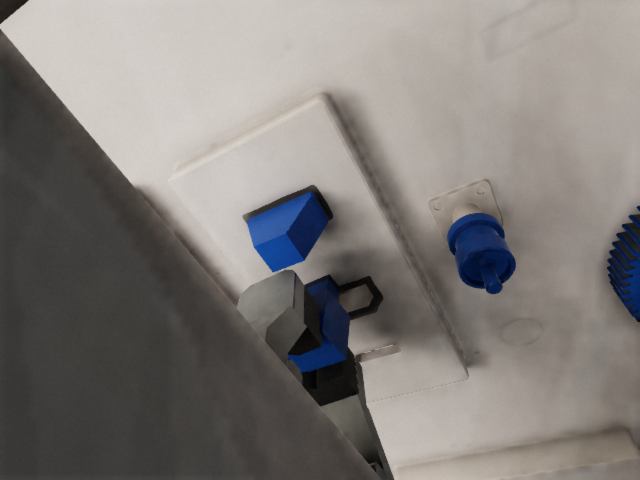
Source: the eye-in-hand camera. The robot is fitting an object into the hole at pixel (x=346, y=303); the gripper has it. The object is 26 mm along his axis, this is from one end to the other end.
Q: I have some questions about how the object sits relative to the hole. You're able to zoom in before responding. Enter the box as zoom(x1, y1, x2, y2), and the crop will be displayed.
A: zoom(220, 170, 430, 380)
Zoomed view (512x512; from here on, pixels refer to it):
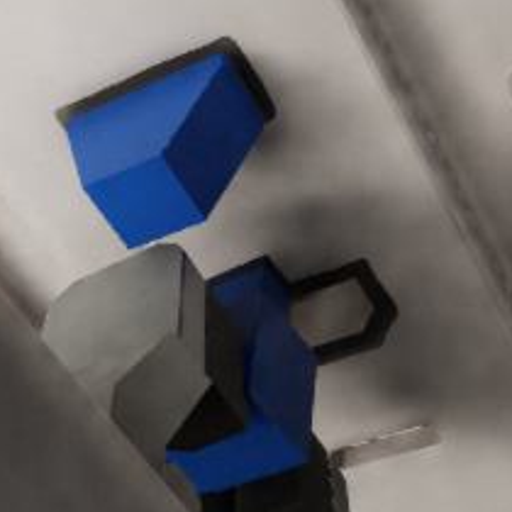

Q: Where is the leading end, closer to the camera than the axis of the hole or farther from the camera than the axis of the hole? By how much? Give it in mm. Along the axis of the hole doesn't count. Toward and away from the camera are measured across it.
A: Closer, 5 mm

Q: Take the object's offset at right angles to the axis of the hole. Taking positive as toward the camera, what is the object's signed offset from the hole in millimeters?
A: +5 mm

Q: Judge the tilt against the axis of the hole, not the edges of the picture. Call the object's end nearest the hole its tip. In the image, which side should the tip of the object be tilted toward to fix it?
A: Left

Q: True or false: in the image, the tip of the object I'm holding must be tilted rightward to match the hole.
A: False

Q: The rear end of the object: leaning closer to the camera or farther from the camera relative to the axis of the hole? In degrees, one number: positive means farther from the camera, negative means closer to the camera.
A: 0.5

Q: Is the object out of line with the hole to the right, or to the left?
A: left

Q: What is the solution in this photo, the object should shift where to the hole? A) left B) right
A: B

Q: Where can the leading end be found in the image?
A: [231, 296]

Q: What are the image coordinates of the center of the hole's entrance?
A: [307, 324]

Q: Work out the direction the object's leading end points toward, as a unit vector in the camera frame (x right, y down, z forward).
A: [0.12, -0.59, 0.80]

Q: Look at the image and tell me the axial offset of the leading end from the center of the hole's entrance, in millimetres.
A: 1 mm

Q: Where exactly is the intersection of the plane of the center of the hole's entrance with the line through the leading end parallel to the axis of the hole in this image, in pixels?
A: [231, 292]

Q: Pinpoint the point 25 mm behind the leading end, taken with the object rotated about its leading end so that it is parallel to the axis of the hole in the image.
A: [210, 448]

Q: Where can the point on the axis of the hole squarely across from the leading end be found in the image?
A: [307, 329]
